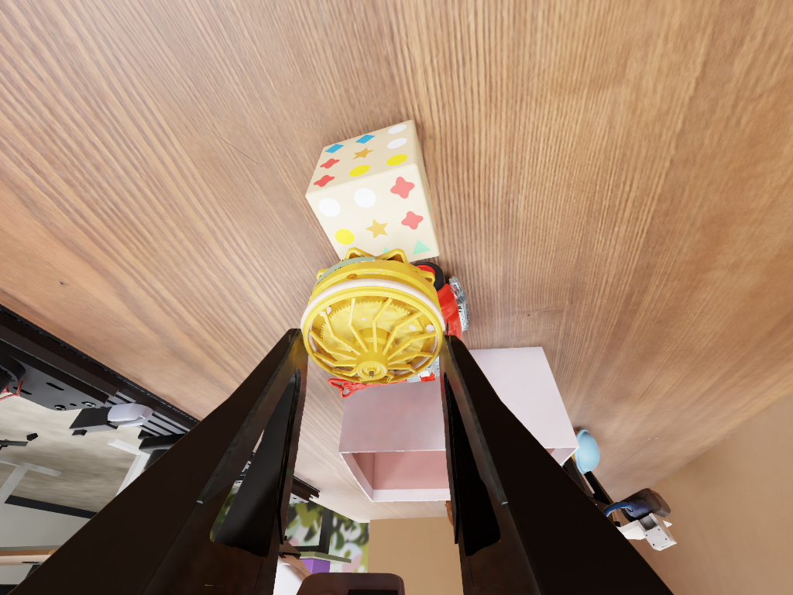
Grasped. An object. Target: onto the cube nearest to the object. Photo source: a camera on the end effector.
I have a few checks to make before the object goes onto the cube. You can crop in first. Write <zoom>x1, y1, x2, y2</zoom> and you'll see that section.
<zoom>200, 120, 560, 480</zoom>
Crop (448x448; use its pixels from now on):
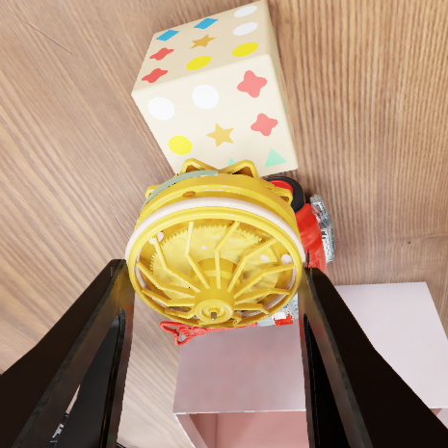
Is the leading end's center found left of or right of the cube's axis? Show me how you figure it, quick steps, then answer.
Leading end at (219, 220), cube at (221, 135)
Gap along the axis ≈ 35.4 mm
Pushed straight on, it lands at (223, 153)
Its miss has a component of 3.1 px right
Scale that way ≈ 2.65 px/mm
Offset = 3.1 / 2.65 = 1.2 mm
Answer: Right
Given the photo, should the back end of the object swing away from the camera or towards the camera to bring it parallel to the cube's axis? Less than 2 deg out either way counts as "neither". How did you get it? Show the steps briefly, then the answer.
Leading end at (219, 220)
30 mm back along its center line: (215, 293)
If it were straight, that would be at (214, 300)
The difference has a component of 6.7 px towards the camera
At about 1.98 px/mm, that's 6.7 / 1.98 = 3.4 mm
Its back end leans asin(3.4 / 30) = 7° that way, so its leading end points away from the camera
Answer: Away
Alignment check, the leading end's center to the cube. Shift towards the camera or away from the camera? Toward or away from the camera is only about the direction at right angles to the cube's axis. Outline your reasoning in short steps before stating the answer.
Leading end at (219, 220), cube at (221, 135)
Gap along the axis ≈ 35.4 mm
Pushed straight on, it lands at (223, 153)
Its miss has a component of 17.6 px away from the camera
Scale that way ≈ 2.16 px/mm
Offset = 17.6 / 2.16 = 8.1 mm
Answer: Towards
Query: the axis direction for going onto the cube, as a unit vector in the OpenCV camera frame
[0.00, -0.73, 0.68]
